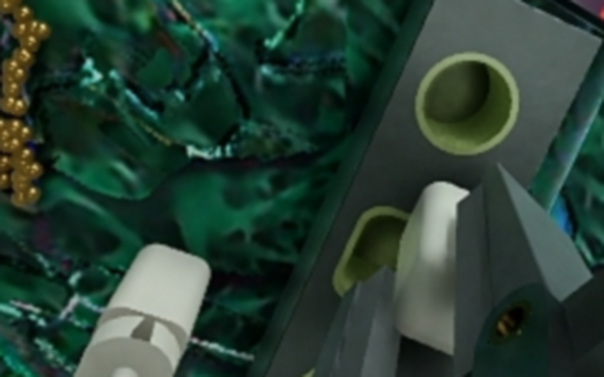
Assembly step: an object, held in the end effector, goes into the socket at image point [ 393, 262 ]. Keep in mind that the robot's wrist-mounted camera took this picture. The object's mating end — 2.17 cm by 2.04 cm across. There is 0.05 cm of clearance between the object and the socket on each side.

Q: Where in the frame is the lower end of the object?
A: [449, 229]
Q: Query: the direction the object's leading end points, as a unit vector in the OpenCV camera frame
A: [0.01, -0.25, 0.97]
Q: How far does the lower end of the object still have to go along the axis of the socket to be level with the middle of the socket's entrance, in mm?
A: 3 mm
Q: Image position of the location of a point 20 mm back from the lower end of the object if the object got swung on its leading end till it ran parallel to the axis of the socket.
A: [467, 270]
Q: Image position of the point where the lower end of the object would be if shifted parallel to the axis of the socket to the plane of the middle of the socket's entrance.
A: [447, 223]
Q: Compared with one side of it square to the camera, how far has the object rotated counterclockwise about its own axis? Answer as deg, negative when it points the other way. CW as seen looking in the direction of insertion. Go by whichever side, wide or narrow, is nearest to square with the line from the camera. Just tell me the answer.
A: -28
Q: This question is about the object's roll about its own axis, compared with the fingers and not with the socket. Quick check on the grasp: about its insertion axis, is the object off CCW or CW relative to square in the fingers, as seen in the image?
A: CCW
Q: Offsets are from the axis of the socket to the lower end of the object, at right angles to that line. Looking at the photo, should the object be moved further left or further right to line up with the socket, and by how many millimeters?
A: Further left, 16 mm
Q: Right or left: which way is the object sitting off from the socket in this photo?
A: right
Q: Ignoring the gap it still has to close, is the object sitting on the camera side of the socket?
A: Yes
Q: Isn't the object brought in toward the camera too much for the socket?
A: Yes
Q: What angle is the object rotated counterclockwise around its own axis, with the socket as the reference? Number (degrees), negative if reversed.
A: 1
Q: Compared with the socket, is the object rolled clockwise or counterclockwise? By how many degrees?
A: 1 degree counterclockwise
